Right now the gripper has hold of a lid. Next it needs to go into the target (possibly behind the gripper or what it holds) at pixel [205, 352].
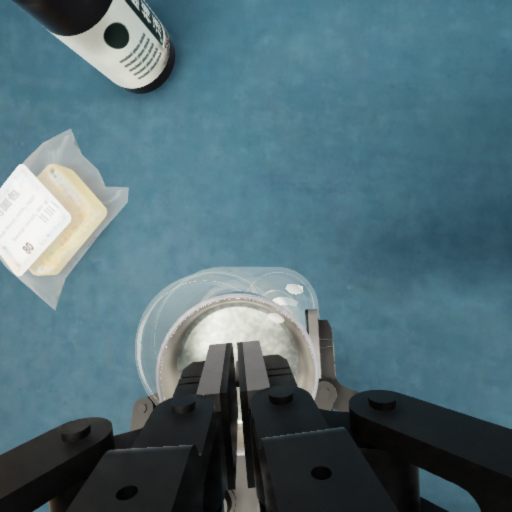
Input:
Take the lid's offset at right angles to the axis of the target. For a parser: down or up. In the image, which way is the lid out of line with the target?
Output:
up
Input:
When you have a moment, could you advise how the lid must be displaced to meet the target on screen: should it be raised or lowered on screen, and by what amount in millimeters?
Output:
Lowered, 1.2 mm
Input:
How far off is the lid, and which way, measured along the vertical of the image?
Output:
1.2 mm toward the top
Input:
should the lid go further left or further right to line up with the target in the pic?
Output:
further left
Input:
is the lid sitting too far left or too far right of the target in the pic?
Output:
too far right
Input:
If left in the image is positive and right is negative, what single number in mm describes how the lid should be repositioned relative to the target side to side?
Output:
+15.7 mm
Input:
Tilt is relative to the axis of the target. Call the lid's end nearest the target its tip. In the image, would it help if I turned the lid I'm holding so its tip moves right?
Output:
Yes
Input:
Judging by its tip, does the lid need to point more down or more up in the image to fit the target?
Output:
down
